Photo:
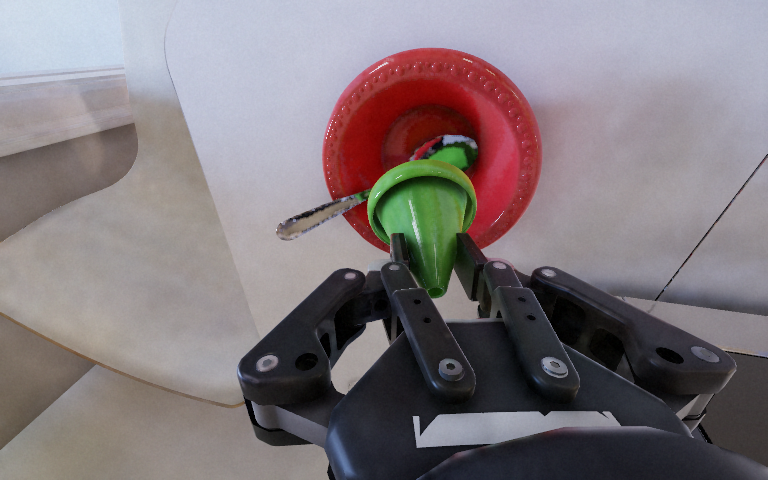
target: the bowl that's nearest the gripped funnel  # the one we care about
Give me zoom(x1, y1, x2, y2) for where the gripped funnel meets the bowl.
zoom(160, 0, 600, 440)
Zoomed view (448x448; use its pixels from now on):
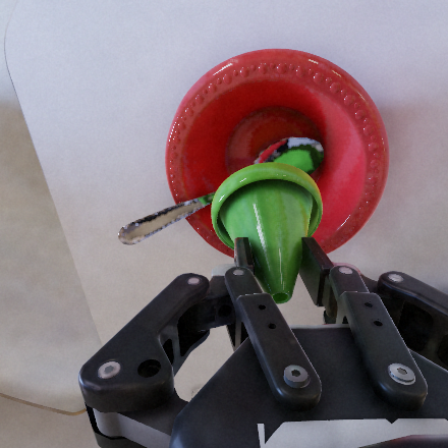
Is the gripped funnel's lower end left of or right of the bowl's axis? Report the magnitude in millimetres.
right, 3 mm
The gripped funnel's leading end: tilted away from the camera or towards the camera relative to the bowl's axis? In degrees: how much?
towards, 10°
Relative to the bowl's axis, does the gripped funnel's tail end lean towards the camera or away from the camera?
away
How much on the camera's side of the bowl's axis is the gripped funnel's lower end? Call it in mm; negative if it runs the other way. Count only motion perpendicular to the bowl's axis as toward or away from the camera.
-10
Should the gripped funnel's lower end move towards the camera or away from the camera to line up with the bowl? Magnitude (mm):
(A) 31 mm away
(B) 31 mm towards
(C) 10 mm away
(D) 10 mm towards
D
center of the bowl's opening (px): (267, 182)
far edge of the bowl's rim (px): (247, 258)
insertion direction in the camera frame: [0.21, -0.55, 0.80]
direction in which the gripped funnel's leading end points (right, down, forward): [-0.02, -0.72, 0.69]
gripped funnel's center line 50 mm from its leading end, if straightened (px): (254, 252)
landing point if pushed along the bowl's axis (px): (268, 197)
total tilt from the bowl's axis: 18°
